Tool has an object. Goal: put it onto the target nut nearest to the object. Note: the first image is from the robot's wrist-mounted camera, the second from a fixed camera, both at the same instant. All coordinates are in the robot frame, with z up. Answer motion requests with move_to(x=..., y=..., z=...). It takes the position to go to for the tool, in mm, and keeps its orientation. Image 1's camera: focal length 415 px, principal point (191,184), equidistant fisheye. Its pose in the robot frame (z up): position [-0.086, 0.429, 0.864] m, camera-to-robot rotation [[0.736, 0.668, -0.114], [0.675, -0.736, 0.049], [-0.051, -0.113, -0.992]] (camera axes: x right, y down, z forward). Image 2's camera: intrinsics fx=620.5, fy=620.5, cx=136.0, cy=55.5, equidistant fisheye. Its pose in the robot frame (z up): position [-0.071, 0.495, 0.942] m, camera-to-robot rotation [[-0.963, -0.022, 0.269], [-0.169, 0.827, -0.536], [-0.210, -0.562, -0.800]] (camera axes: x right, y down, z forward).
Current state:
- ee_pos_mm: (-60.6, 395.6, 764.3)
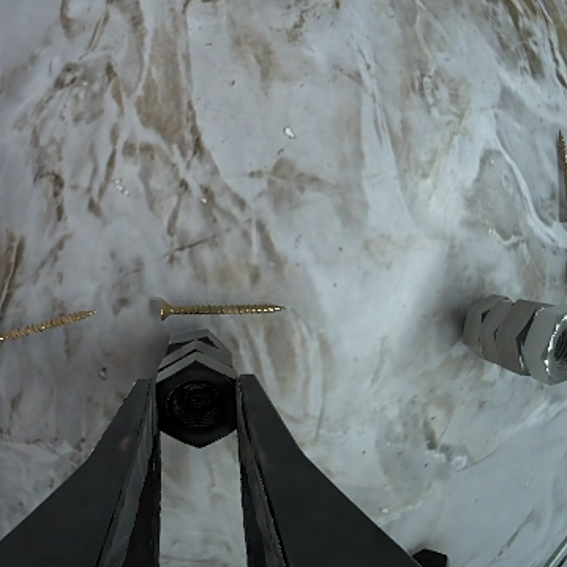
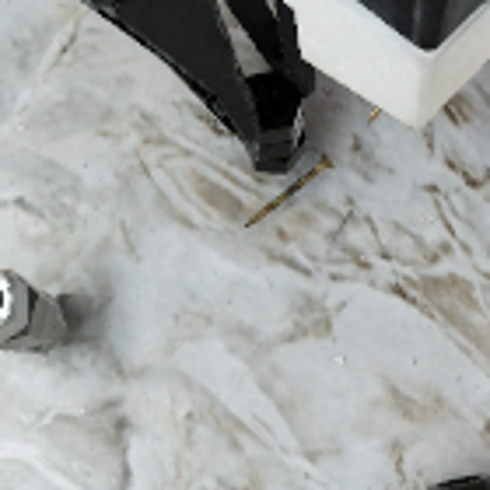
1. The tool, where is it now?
(-60.6, 395.6, 764.3)
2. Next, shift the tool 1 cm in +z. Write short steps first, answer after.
Now at (-60.6, 395.6, 764.3)
Move by (0.0, 0.0, 10.0)
x: -60.6 + 0.0 = -60.6
y: 395.6 + 0.0 = 395.6
z: 764.3 + 10.0 = 774.3
Final answer: move_to(x=-60.6, y=395.6, z=774.3)
